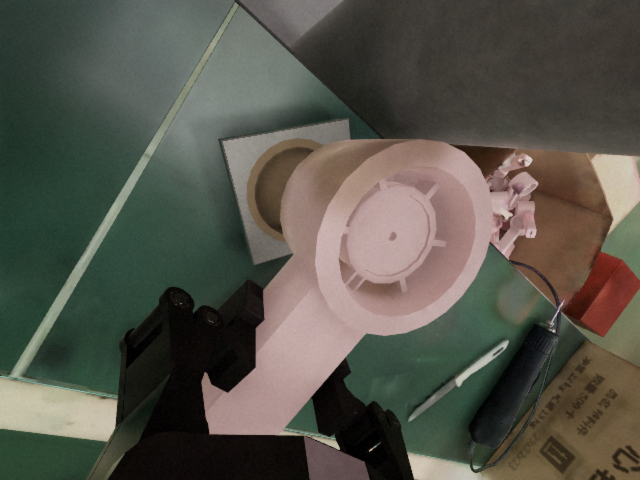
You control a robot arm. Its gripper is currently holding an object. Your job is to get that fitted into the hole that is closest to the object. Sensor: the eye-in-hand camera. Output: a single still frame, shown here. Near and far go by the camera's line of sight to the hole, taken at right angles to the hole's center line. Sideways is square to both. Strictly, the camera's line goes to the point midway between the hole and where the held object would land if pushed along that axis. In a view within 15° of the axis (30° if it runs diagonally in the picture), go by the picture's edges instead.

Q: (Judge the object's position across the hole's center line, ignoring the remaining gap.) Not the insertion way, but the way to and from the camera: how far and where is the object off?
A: 12.3 mm too close to the camera
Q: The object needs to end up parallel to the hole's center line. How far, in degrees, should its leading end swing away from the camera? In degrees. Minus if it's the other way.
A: -3
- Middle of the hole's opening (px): [299, 193]
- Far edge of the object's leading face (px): [394, 240]
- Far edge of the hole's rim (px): [333, 213]
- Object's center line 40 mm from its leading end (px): [397, 239]
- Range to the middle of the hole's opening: 22.2 cm
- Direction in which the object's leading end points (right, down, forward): [-0.32, -0.30, 0.90]
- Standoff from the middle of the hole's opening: 92.6 mm
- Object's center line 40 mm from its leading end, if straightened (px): [402, 241]
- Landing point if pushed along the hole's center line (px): [288, 179]
